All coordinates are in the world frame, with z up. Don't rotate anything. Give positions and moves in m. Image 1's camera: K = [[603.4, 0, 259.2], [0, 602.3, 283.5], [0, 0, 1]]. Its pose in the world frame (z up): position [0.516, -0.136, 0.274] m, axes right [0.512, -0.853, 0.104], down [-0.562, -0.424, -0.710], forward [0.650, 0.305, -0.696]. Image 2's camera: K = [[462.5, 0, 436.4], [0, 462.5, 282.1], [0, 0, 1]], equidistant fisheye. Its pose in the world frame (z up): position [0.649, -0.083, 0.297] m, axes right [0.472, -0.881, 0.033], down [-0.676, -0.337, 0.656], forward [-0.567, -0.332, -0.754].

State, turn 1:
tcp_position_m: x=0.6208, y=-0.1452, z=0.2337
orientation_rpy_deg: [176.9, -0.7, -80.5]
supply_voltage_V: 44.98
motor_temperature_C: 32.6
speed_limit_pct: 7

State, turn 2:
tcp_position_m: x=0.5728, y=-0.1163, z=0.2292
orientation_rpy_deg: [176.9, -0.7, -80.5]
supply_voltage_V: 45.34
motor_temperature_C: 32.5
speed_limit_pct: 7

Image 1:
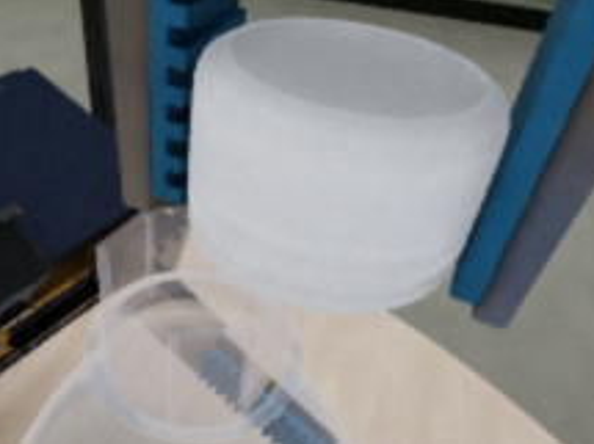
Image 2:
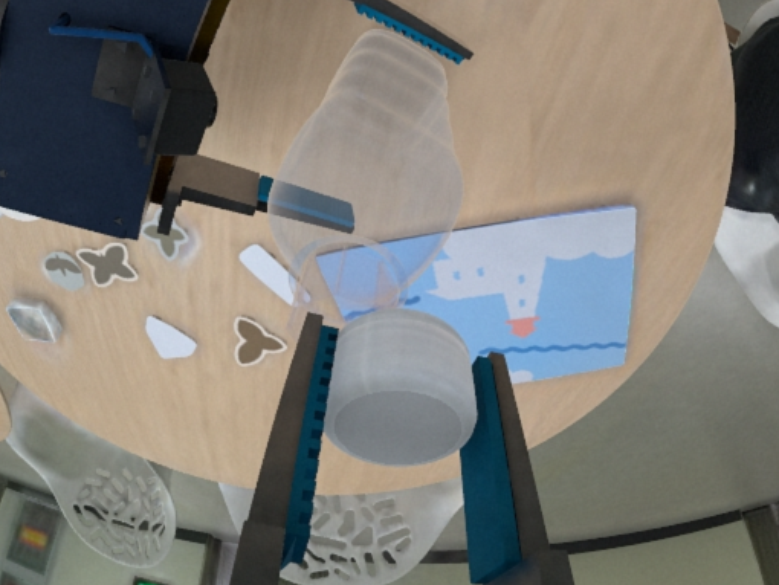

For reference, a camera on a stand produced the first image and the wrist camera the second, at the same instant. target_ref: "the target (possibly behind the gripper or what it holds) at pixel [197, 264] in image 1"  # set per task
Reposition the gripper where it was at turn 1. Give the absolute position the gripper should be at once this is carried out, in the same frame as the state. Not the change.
x=0.6208, y=-0.1452, z=0.2337
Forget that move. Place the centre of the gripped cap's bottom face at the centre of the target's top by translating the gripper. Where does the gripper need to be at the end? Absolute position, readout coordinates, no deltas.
x=0.5662, y=-0.1028, z=0.2216
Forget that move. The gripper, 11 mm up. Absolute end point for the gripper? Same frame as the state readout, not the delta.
x=0.5728, y=-0.1163, z=0.2402
